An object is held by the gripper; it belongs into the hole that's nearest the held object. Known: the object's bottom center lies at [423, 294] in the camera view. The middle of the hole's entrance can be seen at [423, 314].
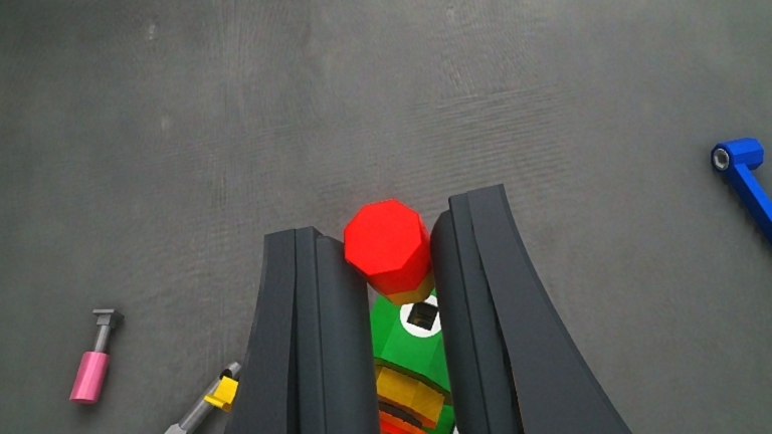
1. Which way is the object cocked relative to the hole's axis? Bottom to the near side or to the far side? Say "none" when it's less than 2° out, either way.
Far side

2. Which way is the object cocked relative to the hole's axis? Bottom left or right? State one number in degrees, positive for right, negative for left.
13

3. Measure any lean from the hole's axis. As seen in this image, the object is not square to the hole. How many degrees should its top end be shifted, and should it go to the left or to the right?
13 degrees, to the right

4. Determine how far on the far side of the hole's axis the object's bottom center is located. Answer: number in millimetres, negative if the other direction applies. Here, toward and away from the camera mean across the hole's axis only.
0.5

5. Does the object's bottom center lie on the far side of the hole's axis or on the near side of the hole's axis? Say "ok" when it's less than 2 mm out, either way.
ok

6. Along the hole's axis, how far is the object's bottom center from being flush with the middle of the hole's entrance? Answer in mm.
14.0 mm

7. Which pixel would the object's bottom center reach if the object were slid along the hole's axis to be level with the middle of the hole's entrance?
[422, 313]

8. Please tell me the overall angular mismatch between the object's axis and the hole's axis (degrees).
14
